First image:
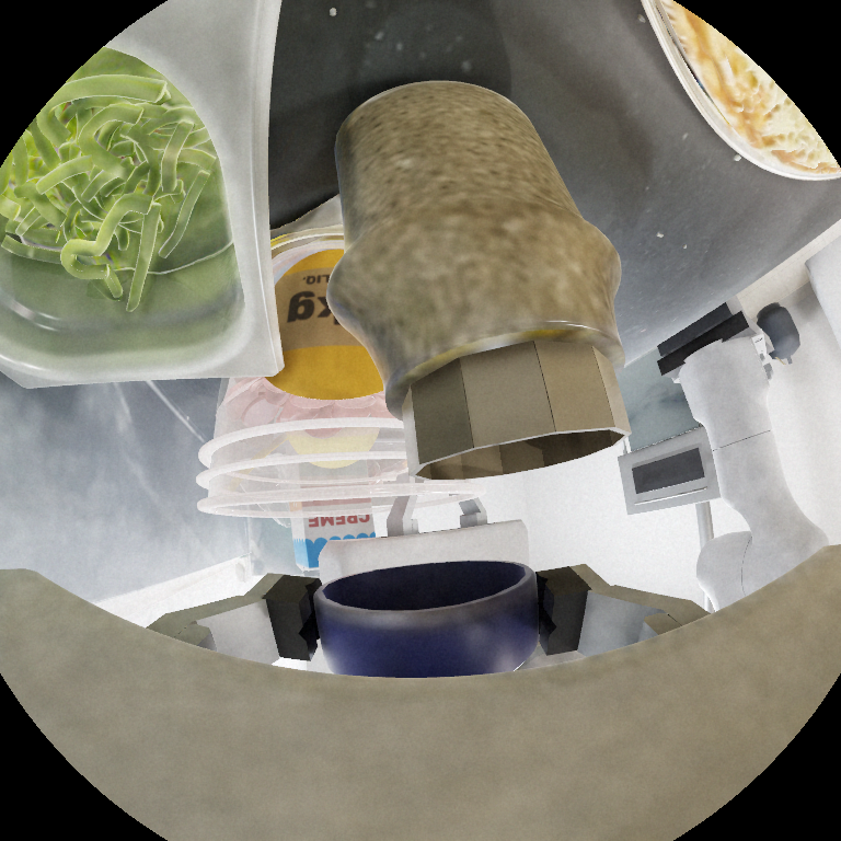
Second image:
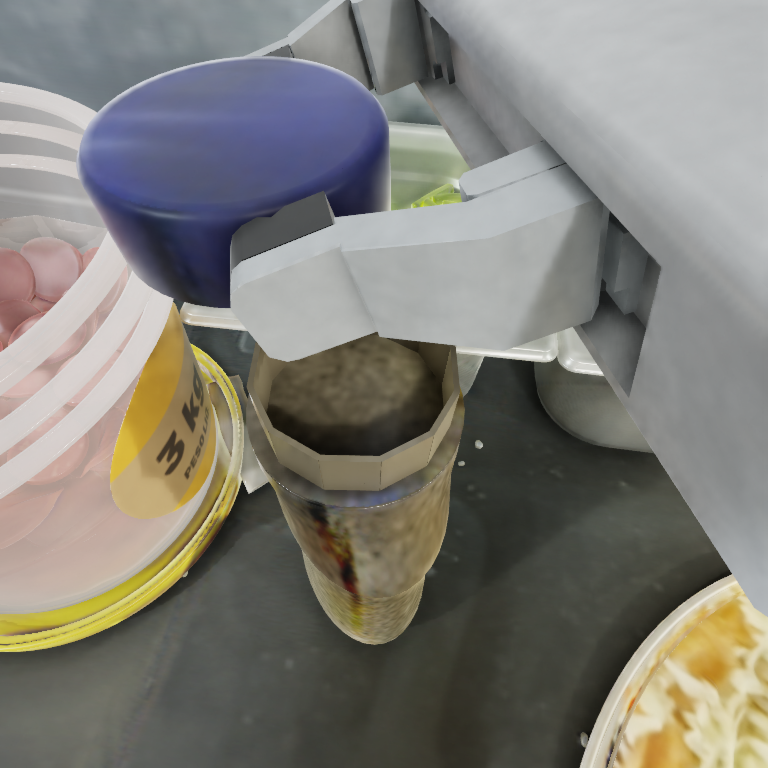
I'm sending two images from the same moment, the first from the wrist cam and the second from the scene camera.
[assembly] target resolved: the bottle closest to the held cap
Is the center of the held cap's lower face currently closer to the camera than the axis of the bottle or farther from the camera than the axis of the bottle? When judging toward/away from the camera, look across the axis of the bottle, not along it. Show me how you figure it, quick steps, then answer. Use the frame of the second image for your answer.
The second image: leading end at (259, 214), bottle at (354, 366)
The first image: leading end at (424, 580), bottle at (521, 460)
Let g be the gap along the axis, d the offset away from the second image's camera, and s the offset to the right in the second image
s ≈ -16.4 mm
In the second image it looks 33.8 mm out along the axis: 0.59 g + 0.8 d + 0.1 s = 33.8
In the first image it looks 27.0 mm out along the axis: 0.99 g - 0.04 d - 0.13 s = 27.0
Solving: g = 26.1 mm, d = 25.0 mm
Answer: Farther
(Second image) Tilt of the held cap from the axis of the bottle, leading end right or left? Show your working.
Leading end at (259, 214)
20 mm back along its center line: (233, 120)
If it were straight, that would be at (238, 120)
The difference has a component of 5.0 px left
At about 5.62 px/mm, that's 5.0 / 5.62 = 0.9 mm
Its rear end leans asin(0.9 / 20) = 3° that way, so its leading end points right
Answer: Right
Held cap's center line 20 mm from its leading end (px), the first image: (431, 648)
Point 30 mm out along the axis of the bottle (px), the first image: (538, 591)
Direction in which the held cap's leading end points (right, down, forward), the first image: [-0.10, -0.96, 0.25]
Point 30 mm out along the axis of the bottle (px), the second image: (351, 271)
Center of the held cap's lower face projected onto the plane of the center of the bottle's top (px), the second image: (278, 299)
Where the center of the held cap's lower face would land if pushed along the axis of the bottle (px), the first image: (413, 483)
